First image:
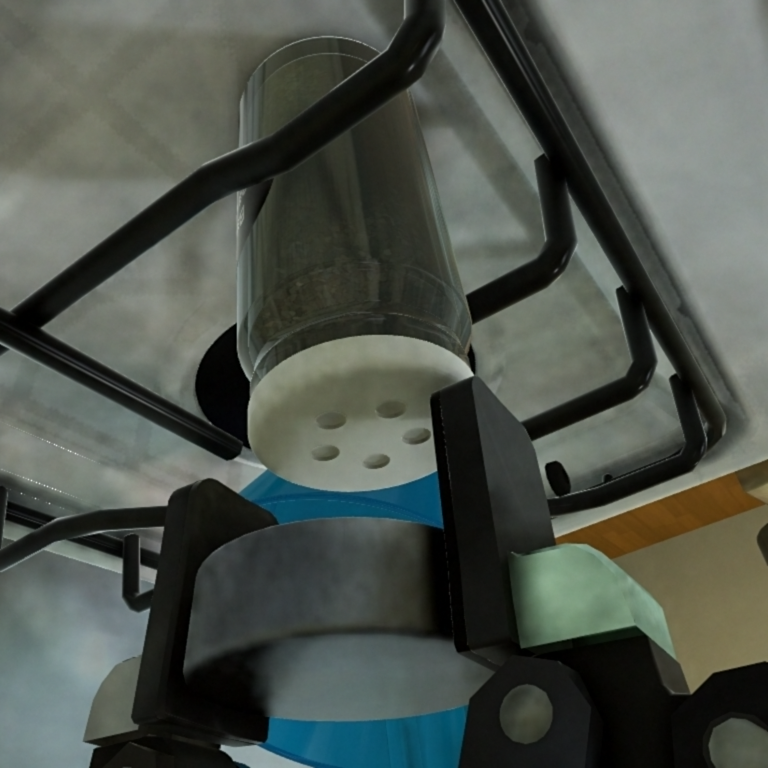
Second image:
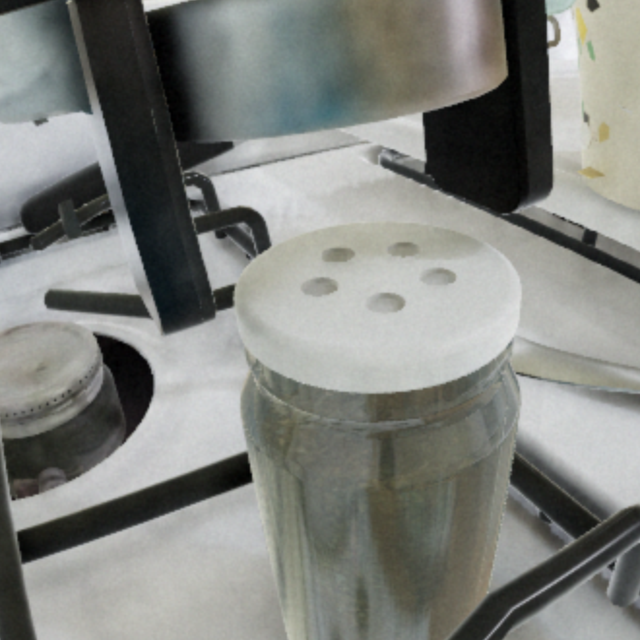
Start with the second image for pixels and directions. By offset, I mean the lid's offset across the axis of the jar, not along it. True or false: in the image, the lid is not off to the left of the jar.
False

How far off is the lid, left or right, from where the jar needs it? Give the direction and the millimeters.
5.3 mm left

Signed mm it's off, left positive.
5.3 mm

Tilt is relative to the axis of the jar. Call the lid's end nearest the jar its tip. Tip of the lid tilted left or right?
Right

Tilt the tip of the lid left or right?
Left
